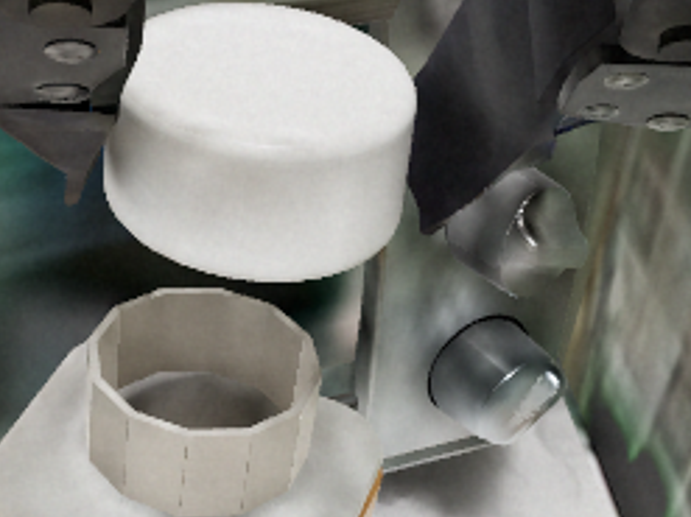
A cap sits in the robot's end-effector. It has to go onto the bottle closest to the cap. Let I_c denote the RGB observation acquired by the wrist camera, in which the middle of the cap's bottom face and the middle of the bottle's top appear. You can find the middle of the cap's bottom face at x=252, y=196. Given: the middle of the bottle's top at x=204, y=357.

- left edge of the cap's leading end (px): x=103, y=178
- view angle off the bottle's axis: 51 degrees
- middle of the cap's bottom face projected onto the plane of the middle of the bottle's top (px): x=232, y=368
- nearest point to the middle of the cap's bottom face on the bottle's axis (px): x=222, y=185
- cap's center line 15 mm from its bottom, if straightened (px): x=262, y=103
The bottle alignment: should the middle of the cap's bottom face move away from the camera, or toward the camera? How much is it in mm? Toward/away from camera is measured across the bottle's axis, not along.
1.9 mm away
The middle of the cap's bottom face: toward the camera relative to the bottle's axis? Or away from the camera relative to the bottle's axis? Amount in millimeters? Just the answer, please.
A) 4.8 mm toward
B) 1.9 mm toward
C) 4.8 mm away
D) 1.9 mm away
B
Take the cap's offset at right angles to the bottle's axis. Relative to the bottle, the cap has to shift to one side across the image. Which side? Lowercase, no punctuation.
left
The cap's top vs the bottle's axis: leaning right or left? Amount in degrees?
1 degree right
